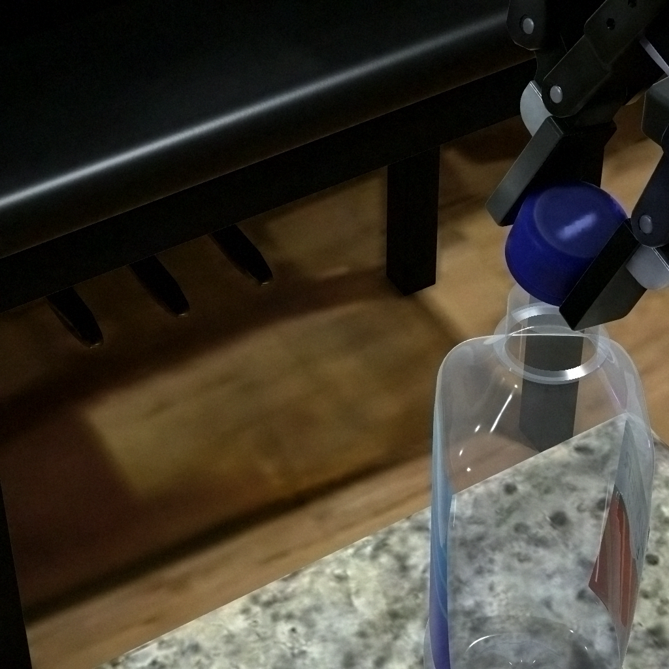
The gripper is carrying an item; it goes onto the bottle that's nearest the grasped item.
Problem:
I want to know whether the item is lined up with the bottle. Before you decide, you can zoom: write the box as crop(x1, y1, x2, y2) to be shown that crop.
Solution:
crop(410, 160, 650, 400)
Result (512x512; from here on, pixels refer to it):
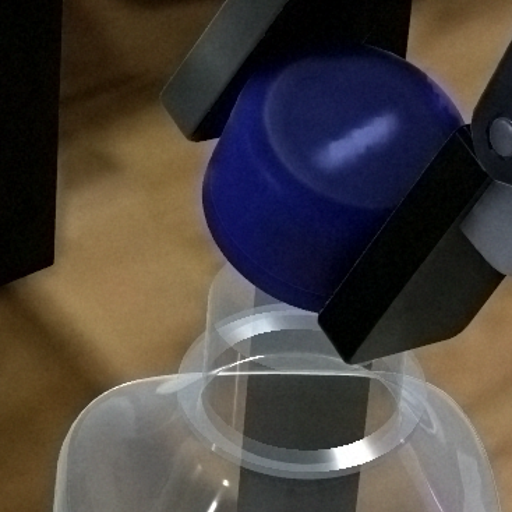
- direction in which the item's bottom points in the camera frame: [-0.18, 0.54, 0.82]

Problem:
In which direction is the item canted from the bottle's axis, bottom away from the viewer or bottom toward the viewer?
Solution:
away
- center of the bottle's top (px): [309, 303]
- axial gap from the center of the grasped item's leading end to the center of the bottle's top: 12.2 mm
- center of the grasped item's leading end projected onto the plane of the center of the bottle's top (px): [314, 285]

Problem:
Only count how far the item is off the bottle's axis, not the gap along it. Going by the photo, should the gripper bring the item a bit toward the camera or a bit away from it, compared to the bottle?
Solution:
A bit toward the camera, 3.4 mm.

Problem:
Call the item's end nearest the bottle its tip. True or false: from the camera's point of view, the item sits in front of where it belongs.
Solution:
False

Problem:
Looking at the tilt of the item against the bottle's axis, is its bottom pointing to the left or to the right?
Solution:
left
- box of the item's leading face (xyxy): [201, 114, 441, 318]
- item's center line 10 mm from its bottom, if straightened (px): [326, 155]
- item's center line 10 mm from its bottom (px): [343, 168]
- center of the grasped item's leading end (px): [321, 214]
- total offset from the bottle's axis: 3.4 mm
